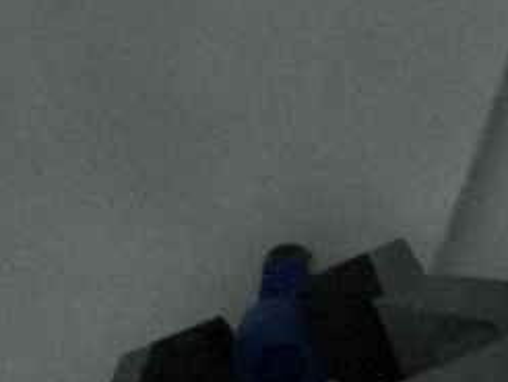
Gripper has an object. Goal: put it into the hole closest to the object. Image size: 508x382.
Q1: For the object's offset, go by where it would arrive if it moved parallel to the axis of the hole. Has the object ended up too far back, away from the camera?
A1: No
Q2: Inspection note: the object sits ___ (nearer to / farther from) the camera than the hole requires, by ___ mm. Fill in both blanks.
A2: Nearer to, 0.9 mm
